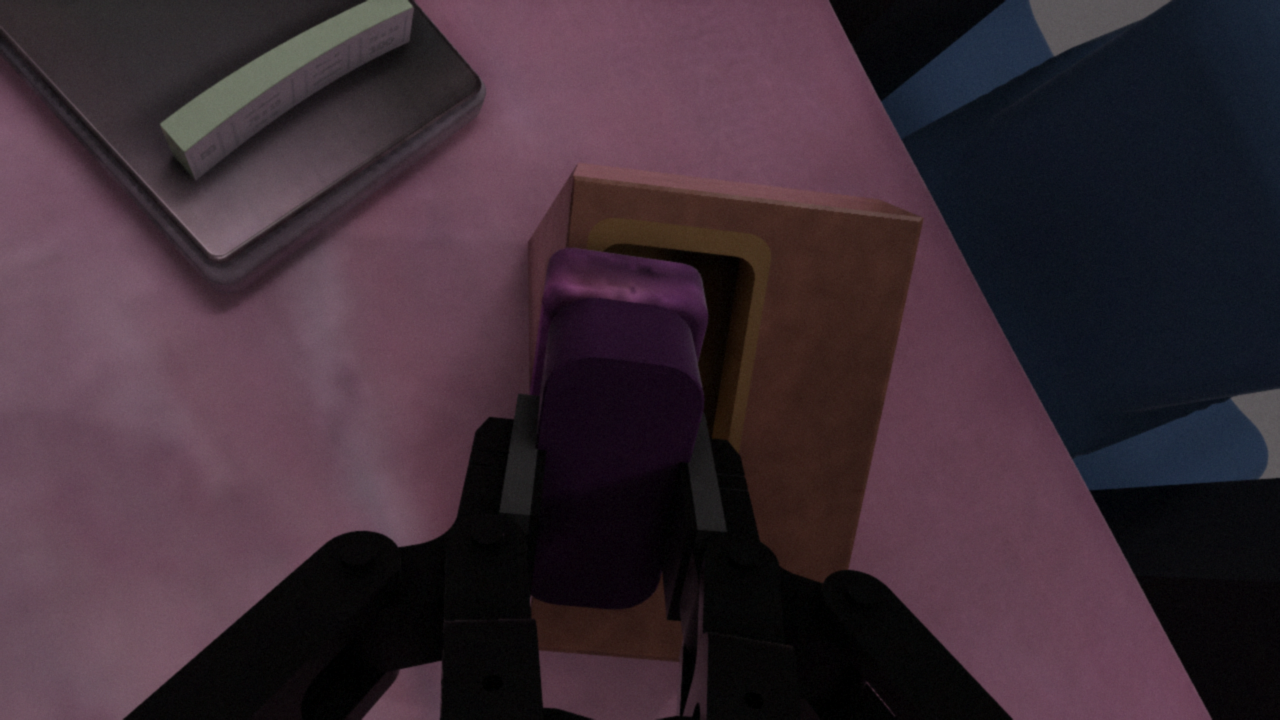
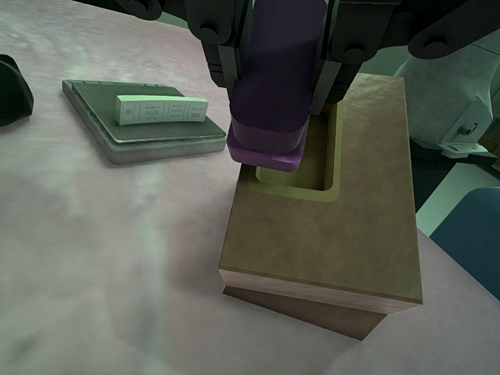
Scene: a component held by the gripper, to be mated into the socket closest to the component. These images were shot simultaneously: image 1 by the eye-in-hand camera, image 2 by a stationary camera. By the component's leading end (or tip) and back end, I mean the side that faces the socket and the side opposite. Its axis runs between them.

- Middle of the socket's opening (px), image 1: [661, 388]
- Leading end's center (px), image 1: [605, 379]
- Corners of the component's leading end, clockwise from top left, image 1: [551, 241], [704, 263], [650, 494], [519, 480]
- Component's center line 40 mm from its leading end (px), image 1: [608, 495]
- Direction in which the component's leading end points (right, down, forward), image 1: [-0.05, -0.52, 0.85]
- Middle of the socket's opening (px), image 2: [299, 129]
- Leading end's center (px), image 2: [275, 108]
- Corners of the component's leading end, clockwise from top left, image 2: [256, 48], [317, 59], [296, 175], [228, 161]
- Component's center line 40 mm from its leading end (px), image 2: [282, 54]
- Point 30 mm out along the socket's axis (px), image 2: [308, 84]
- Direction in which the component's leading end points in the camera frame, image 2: [0.02, 0.24, 0.97]
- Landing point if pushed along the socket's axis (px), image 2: [274, 120]
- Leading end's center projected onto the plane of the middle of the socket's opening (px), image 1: [605, 366]
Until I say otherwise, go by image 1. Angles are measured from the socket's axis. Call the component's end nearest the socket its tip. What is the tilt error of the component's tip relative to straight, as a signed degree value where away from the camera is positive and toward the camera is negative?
-14°
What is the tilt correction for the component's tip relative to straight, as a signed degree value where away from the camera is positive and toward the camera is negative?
+14°
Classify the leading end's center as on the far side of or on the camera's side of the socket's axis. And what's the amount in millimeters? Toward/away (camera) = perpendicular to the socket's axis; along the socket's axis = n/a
Camera's side, 6.4 mm
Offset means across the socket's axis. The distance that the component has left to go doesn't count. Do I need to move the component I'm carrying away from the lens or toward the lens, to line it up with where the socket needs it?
I need to move it away from the lens.
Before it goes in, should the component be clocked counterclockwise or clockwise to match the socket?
counterclockwise
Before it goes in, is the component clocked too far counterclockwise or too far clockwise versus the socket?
clockwise
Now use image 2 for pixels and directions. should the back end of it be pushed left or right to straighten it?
left
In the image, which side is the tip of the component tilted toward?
Left
